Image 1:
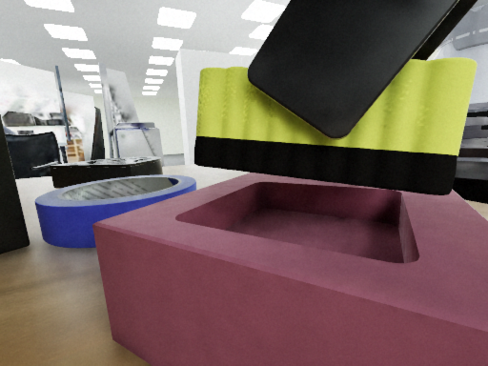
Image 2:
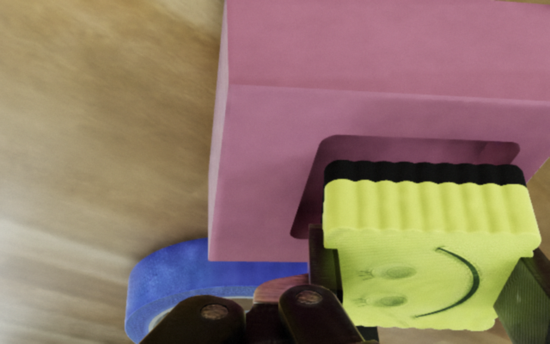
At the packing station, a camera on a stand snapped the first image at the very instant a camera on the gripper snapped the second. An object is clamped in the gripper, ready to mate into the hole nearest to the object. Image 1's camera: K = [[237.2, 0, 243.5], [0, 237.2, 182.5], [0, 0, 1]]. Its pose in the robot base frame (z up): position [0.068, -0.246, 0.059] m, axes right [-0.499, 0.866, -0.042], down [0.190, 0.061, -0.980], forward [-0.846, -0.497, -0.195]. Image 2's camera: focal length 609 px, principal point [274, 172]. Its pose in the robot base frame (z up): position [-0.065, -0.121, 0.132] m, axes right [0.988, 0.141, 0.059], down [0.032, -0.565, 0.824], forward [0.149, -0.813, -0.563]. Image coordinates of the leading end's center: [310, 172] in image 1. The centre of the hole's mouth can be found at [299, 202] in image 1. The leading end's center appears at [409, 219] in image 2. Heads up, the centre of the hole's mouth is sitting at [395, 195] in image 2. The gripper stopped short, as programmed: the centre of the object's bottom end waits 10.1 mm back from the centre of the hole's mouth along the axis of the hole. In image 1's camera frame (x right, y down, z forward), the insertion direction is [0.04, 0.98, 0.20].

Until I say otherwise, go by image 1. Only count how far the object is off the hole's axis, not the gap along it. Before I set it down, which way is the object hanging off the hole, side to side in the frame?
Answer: Right
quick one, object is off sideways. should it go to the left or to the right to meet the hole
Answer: to the left
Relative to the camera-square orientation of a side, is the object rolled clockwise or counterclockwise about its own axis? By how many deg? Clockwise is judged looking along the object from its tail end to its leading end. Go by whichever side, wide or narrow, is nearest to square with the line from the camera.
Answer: 5° clockwise
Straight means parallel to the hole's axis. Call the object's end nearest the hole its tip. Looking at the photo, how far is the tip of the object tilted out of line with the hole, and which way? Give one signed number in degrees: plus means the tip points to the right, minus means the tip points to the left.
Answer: -7°
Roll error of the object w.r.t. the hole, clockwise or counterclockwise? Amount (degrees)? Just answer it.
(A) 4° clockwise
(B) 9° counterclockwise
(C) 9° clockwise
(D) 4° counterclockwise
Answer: B
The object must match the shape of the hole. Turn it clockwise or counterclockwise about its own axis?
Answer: Clockwise
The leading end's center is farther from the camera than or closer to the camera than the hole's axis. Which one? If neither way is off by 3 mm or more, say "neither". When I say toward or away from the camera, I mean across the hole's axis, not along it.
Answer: neither
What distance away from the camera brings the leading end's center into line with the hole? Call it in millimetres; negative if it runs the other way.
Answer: 2
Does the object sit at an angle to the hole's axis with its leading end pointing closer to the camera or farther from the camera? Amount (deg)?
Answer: 5° closer
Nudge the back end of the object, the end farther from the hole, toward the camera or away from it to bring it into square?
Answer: Toward the camera
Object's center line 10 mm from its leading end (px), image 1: [314, 137]
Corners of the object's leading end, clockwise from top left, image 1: [186, 164], [254, 162], [390, 176], [461, 199]
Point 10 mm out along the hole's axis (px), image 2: [401, 225]
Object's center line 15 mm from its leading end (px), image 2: [415, 264]
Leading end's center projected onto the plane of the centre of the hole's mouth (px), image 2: [403, 189]
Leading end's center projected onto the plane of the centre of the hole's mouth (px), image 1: [309, 205]
